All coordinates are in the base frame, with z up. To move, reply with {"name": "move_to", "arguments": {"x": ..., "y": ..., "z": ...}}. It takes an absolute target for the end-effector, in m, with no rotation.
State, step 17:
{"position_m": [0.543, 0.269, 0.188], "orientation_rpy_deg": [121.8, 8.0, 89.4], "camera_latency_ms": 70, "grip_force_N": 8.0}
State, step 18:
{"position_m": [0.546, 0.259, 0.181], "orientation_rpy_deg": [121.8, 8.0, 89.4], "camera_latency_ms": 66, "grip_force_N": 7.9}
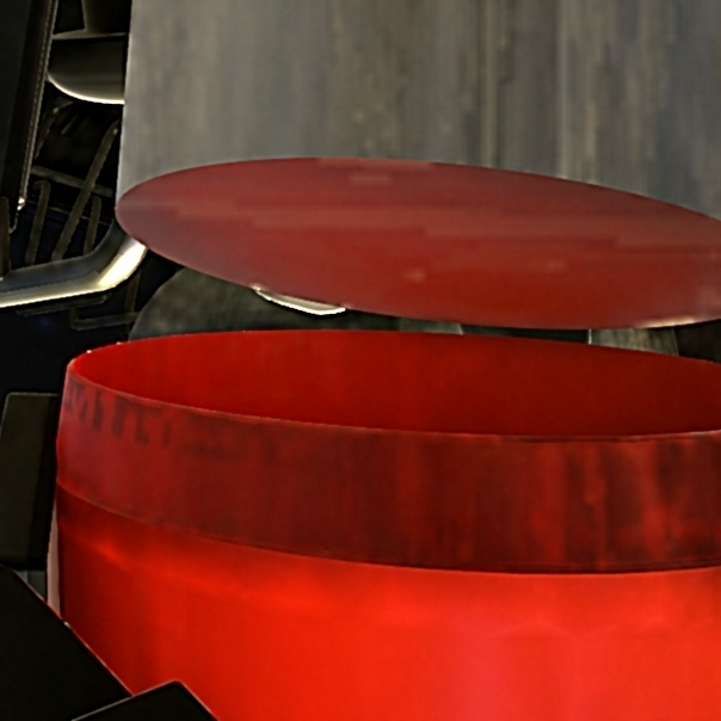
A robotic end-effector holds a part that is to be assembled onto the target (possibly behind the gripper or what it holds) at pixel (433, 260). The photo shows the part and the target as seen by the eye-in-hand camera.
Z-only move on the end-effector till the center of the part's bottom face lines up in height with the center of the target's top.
{"name": "move_to", "arguments": {"x": 0.546, "y": 0.259, "z": 0.170}}
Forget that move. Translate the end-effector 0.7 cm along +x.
{"name": "move_to", "arguments": {"x": 0.553, "y": 0.259, "z": 0.181}}
